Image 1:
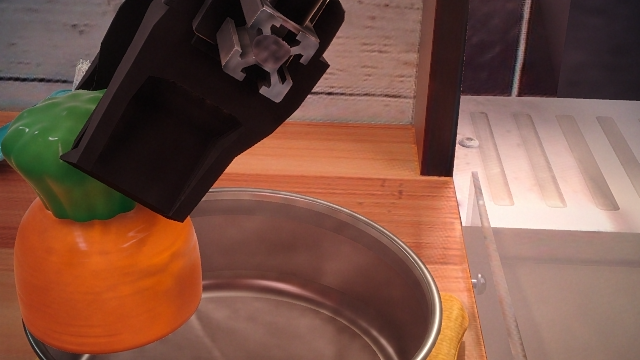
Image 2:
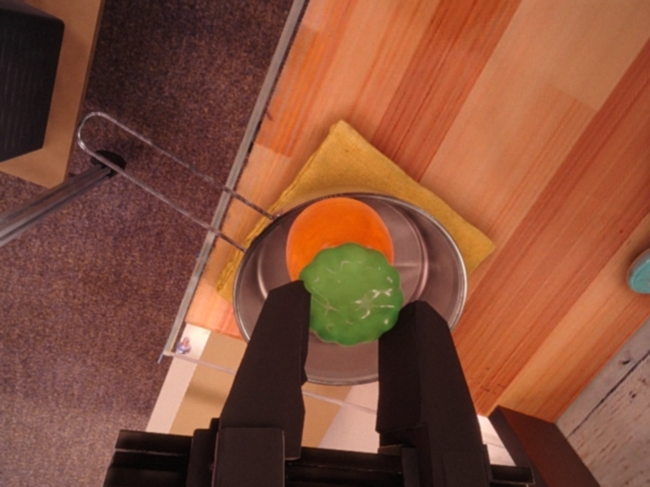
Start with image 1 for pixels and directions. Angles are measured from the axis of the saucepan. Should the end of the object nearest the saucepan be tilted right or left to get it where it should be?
left
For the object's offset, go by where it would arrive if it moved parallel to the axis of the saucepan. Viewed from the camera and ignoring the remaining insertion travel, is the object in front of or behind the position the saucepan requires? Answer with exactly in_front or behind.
in_front
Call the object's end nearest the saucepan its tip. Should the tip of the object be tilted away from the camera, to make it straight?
No
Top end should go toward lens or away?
away
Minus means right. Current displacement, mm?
27.1 mm
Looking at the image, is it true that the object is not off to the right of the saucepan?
Yes
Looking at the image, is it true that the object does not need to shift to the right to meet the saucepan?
No
